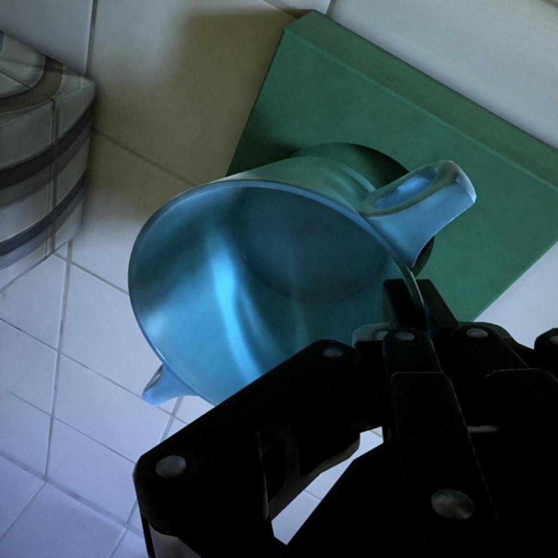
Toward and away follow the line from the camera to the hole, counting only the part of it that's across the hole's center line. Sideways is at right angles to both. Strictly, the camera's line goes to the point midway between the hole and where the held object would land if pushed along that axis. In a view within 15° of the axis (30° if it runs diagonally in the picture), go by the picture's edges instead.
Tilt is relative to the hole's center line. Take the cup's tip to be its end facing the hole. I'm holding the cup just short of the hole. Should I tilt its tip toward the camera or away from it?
Toward the camera.
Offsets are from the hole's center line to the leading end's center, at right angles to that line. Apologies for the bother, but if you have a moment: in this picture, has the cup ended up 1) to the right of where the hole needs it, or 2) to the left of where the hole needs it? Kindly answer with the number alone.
2
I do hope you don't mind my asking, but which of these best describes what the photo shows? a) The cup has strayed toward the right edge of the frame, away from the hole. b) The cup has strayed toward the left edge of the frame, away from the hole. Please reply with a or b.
b
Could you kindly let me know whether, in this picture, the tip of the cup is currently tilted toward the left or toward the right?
The tip is tilted toward the left.
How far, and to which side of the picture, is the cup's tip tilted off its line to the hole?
2.8° to the left
